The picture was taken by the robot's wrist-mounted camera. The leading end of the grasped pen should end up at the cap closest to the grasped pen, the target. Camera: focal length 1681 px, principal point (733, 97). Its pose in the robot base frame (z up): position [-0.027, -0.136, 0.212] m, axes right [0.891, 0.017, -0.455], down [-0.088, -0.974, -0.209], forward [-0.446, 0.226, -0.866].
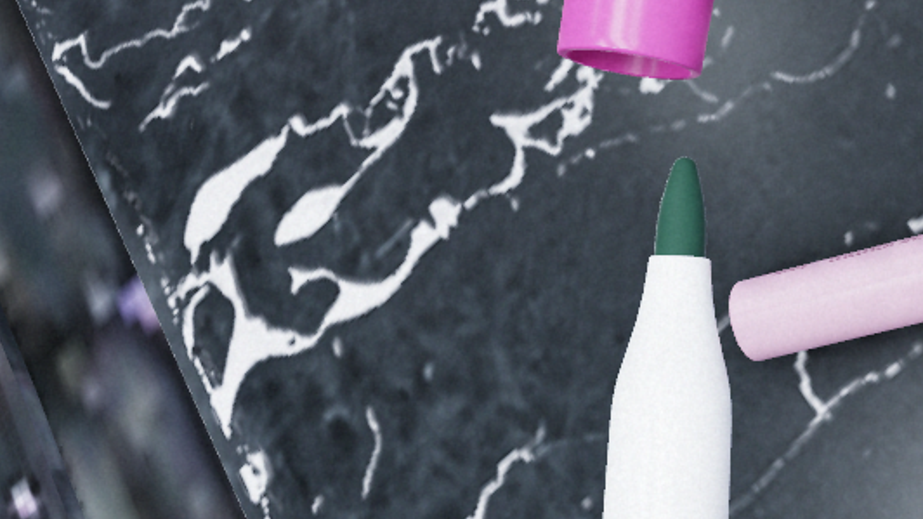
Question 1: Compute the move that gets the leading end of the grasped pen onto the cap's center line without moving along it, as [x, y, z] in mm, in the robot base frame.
[-8.8, 1.4, -5.2]
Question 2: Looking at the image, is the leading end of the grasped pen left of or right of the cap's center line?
right
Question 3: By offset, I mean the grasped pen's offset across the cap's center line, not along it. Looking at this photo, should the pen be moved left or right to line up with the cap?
It should be moved left.
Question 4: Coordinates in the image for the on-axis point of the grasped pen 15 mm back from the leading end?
(673, 380)
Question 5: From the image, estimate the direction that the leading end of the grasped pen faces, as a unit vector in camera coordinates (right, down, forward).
[0.05, -0.99, 0.16]
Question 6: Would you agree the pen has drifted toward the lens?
Yes
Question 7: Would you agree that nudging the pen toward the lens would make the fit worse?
Yes
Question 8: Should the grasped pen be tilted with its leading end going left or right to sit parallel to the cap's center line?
right
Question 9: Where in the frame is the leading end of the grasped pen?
(685, 156)
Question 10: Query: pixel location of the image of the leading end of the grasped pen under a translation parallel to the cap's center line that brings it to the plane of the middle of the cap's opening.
(700, 54)
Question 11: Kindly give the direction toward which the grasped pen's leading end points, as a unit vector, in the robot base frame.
[0.06, 1.00, 0.05]
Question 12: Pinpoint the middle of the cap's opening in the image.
(629, 64)
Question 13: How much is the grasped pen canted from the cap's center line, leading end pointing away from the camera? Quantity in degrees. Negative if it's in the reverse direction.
1
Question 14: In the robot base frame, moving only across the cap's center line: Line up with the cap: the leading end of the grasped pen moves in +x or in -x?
-x
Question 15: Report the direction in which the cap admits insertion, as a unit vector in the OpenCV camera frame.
[0.15, -0.98, 0.14]
